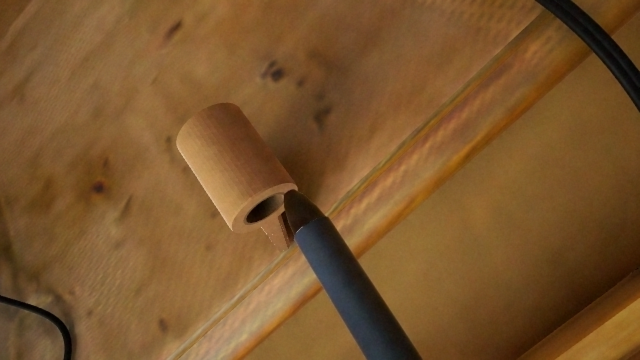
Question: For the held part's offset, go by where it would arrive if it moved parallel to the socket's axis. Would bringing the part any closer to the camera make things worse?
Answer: Yes

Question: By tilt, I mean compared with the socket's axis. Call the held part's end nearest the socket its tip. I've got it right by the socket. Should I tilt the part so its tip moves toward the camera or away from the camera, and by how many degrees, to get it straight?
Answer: Tip toward the camera, 9°

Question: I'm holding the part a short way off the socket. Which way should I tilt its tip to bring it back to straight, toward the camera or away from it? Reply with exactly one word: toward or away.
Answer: toward

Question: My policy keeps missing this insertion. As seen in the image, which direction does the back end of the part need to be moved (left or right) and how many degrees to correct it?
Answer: Right, 4 degrees

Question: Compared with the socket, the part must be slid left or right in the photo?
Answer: Left

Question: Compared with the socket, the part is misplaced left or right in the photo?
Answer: Right
